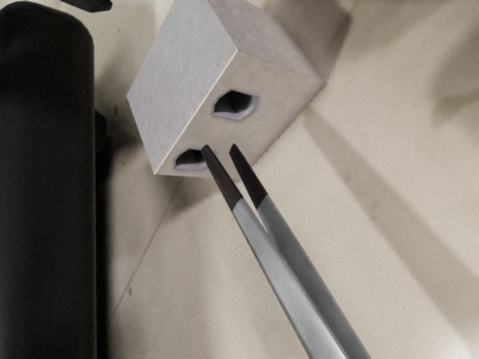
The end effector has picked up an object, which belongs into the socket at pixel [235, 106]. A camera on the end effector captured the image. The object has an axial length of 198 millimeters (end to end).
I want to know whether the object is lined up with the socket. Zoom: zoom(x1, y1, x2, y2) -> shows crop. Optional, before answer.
zoom(100, 50, 320, 270)
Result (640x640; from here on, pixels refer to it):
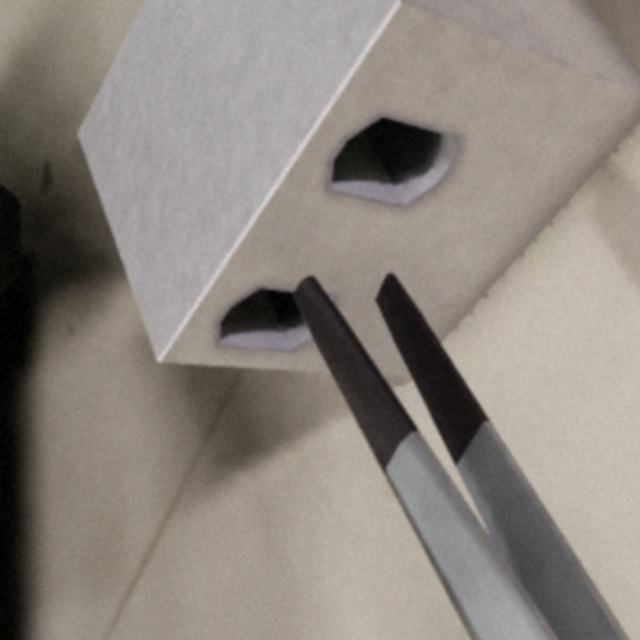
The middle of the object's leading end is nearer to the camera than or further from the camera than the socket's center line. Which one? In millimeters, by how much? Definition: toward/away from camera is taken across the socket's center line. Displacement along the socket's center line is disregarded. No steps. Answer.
Further, 4.1 mm
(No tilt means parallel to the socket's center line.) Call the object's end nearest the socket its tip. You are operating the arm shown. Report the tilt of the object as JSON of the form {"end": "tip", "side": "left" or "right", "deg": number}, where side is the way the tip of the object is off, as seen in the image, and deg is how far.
{"end": "tip", "side": "left", "deg": 4}
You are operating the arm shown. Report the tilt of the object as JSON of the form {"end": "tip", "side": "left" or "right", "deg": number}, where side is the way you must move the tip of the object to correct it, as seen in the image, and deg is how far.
{"end": "tip", "side": "right", "deg": 4}
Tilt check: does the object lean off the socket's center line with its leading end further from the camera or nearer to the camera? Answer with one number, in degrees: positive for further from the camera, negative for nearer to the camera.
+4
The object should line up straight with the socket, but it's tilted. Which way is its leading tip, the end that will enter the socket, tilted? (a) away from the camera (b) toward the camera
a
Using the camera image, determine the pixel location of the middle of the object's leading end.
(345, 287)
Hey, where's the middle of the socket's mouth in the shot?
(393, 163)
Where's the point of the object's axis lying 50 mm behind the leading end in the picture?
(513, 580)
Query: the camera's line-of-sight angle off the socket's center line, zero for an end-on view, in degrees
51°
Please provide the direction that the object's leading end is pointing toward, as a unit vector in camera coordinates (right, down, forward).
[-0.43, -0.73, 0.53]
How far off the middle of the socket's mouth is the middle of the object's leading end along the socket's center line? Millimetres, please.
12.6 mm
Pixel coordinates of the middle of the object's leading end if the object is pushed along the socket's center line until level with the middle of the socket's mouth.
(315, 224)
